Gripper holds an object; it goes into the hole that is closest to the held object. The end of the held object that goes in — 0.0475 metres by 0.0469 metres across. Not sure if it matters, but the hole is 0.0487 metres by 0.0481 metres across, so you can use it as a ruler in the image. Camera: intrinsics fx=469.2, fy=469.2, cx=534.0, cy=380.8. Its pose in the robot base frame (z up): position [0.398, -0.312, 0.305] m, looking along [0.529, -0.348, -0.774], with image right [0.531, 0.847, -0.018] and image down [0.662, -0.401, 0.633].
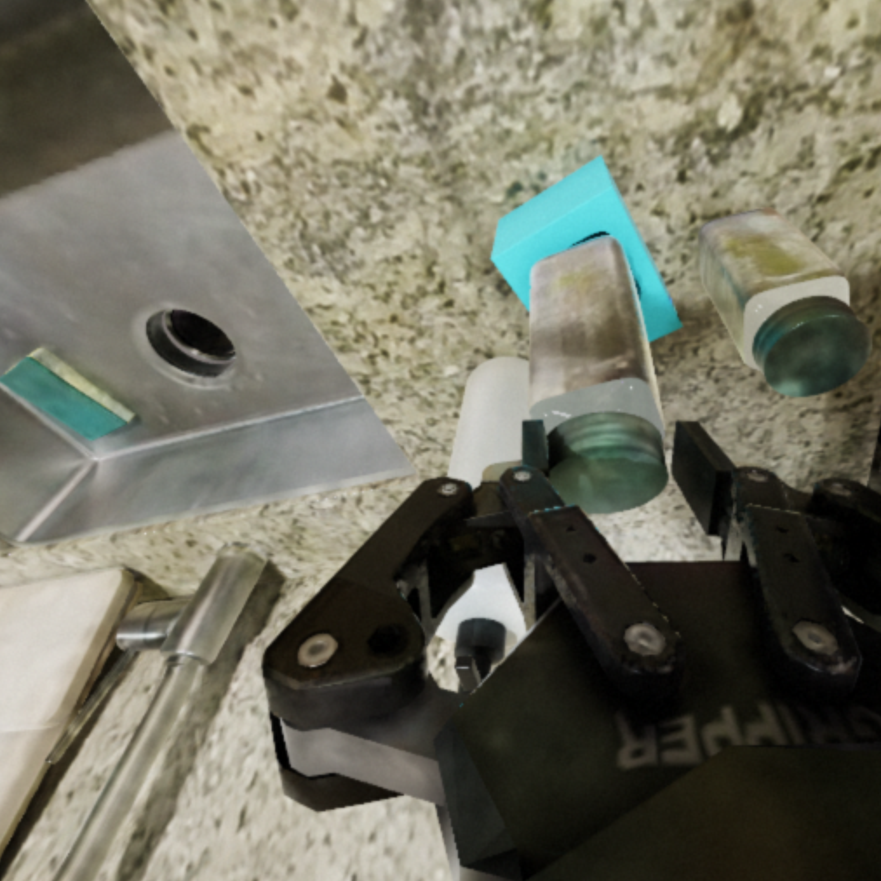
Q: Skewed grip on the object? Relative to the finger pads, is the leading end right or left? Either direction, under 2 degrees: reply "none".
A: none

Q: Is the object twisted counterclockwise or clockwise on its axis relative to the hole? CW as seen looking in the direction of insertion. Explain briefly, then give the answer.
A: Across its leading end, its midline runs from [543, 295] to [628, 266]
Matched to the hole, that would run from [546, 300] to [626, 260]
So it's rolled about 9° clockwise
Answer: clockwise

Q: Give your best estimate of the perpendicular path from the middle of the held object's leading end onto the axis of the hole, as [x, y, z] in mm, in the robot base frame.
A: [6.0, -1.7, 0.0]

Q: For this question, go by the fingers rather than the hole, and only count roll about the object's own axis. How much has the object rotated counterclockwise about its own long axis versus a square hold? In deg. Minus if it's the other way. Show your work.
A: Across its leading end, its midline runs from [543, 295] to [628, 266]
Square in the fingers, that would run from [540, 281] to [629, 282]
So it's rolled about 24° counterclockwise
Answer: 24

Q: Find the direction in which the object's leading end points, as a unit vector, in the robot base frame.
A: [-0.15, 0.05, -0.99]

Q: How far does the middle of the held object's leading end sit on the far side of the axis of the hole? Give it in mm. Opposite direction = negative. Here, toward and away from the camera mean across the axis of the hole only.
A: -6.2

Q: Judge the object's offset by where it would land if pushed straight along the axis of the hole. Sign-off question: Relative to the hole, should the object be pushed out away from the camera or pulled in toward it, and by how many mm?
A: Out away from the camera, 6.2 mm

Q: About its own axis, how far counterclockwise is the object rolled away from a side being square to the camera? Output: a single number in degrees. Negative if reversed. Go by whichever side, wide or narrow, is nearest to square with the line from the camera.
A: 11

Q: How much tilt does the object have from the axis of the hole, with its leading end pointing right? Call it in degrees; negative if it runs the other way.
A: 0

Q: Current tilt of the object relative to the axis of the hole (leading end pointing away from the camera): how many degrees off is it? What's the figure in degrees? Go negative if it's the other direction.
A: -9
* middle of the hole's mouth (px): [586, 286]
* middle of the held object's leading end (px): [584, 281]
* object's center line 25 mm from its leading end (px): [589, 313]
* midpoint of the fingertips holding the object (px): [606, 445]
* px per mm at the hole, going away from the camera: 1.7
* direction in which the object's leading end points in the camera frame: [-0.01, -0.74, 0.67]
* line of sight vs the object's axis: 37 degrees
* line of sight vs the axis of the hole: 28 degrees
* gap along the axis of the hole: 5.8 mm
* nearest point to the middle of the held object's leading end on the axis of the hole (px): [587, 292]
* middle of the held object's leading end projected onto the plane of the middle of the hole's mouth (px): [584, 276]
